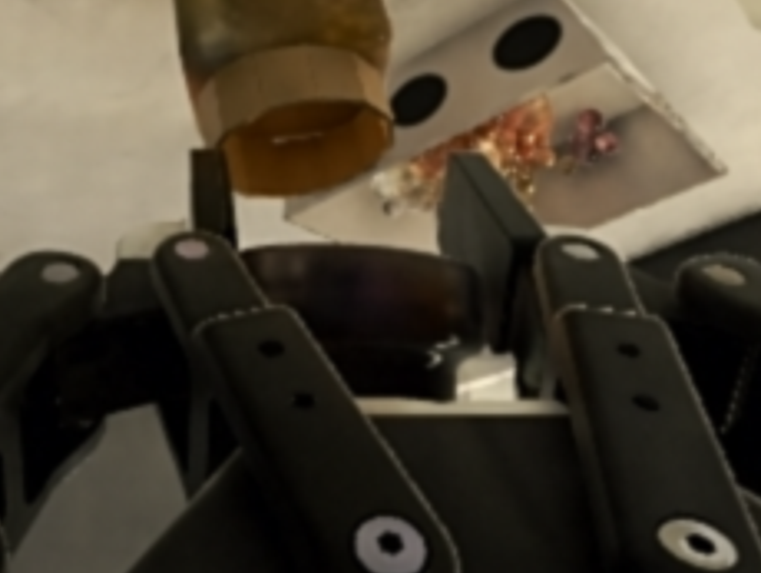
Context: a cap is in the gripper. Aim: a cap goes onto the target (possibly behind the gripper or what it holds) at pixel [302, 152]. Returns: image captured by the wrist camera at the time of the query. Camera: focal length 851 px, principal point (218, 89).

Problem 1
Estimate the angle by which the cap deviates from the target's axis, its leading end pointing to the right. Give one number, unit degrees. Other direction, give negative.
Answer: 14
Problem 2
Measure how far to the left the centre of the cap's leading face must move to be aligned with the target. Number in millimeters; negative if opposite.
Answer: 3.4
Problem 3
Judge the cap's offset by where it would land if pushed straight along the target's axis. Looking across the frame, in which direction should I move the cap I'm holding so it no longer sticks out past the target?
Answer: To the left.
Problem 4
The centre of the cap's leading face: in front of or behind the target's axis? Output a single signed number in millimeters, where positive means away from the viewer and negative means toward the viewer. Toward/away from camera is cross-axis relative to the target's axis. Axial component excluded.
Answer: -5.0
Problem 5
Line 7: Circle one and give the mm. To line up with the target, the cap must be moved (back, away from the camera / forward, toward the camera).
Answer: Back, away from the camera, 5.0 mm
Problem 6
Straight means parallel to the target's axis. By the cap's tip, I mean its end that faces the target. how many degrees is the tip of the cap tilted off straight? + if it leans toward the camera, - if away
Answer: +12°
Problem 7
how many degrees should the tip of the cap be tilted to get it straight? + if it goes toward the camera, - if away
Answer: -12°
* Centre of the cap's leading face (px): (347, 263)
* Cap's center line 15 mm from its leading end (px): (346, 350)
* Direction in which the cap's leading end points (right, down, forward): [0.06, -0.93, 0.36]
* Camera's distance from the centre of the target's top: 17.4 cm
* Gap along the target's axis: 27.1 mm
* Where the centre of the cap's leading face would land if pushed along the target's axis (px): (315, 136)
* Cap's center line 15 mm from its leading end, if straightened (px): (367, 345)
